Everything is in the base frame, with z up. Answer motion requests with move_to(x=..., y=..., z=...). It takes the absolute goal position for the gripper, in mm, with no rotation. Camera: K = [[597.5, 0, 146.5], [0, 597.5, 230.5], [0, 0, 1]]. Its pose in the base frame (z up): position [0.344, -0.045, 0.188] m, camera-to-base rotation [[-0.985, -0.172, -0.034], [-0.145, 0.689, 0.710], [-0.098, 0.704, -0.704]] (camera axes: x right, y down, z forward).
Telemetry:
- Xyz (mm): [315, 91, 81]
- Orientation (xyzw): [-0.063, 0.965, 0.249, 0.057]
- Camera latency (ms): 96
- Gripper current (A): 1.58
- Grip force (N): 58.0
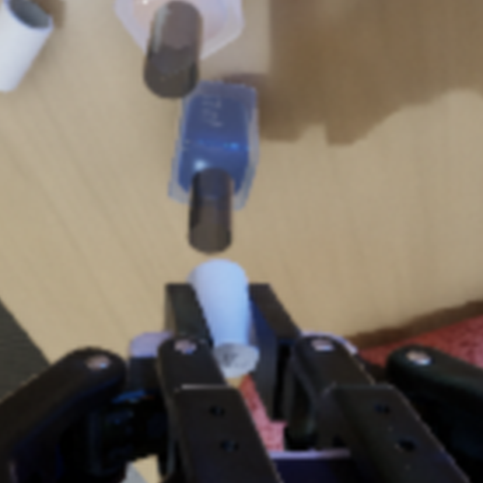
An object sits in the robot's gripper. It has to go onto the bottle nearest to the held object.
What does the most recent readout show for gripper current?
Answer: 1.58 A
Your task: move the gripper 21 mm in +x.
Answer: move_to(x=336, y=91, z=81)
